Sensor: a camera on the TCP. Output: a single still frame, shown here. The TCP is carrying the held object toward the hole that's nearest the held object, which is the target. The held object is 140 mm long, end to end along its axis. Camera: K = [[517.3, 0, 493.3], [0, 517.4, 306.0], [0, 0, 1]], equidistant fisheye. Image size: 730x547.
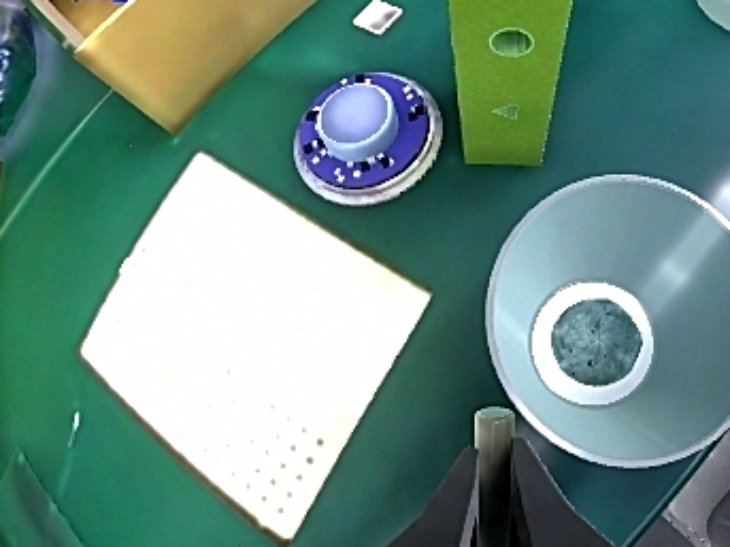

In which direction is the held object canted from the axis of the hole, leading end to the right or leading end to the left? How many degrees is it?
1° left

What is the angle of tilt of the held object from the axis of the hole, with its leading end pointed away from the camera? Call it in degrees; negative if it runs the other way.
-19

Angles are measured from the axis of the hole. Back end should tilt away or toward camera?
toward
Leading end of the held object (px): (495, 412)
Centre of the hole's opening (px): (511, 42)
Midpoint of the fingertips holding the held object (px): (494, 462)
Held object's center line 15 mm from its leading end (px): (494, 475)
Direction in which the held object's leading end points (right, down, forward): [0.01, -0.99, -0.14]
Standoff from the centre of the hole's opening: 94.6 mm
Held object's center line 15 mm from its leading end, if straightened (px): (493, 482)
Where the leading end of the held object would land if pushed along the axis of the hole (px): (503, 42)
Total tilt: 19°
